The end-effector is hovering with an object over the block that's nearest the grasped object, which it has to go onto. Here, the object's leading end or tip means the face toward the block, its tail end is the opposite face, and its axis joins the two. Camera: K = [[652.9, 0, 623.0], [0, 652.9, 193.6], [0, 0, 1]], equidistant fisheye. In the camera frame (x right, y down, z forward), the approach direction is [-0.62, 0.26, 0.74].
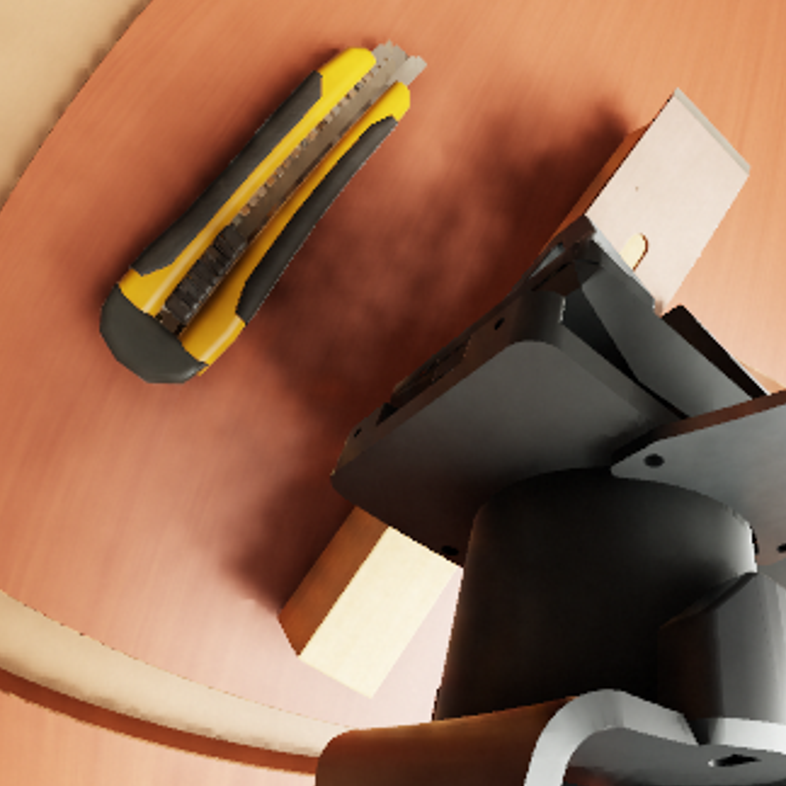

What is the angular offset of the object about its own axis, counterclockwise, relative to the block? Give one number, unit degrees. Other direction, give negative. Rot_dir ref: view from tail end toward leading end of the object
4
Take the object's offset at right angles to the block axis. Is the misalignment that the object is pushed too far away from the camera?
Yes
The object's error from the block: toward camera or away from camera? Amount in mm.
Away from camera, 2.9 mm.
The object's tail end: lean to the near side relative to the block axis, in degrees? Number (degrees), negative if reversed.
10
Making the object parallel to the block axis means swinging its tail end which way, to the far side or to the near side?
far side
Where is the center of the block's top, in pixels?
x=552, y=354
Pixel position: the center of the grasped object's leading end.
x=588, y=312
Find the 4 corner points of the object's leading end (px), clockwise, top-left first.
x=677, y=86, x=750, y=166, x=490, y=558, x=378, y=491
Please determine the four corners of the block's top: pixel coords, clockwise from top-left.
x=680, y=105, x=716, y=149, x=371, y=700, x=295, y=658
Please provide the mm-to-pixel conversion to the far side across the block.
2.5
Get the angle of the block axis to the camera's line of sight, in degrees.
32°
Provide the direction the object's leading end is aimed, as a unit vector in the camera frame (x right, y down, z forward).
[-0.49, 0.09, 0.86]
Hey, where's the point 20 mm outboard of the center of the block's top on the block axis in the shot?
x=585, y=350
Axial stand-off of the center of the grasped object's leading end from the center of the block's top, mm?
21.1 mm
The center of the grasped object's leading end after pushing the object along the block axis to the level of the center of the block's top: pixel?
x=553, y=319
